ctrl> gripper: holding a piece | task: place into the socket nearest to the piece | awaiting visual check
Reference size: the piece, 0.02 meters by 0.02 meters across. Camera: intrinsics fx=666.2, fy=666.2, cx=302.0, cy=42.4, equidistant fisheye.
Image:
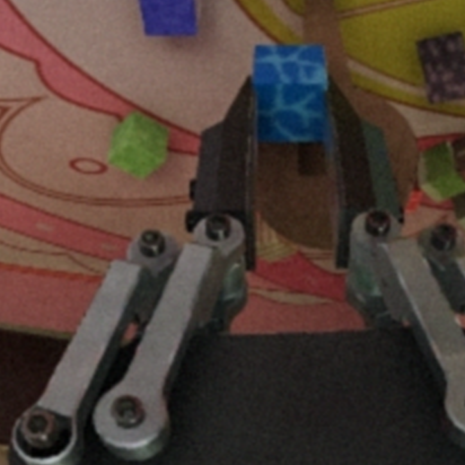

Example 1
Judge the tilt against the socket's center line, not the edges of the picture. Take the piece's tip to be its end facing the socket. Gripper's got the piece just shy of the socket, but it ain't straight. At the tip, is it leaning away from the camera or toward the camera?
Toward

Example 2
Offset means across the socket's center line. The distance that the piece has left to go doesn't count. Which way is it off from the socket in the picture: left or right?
Left

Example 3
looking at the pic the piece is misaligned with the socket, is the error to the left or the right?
to the left

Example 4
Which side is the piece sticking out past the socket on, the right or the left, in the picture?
left
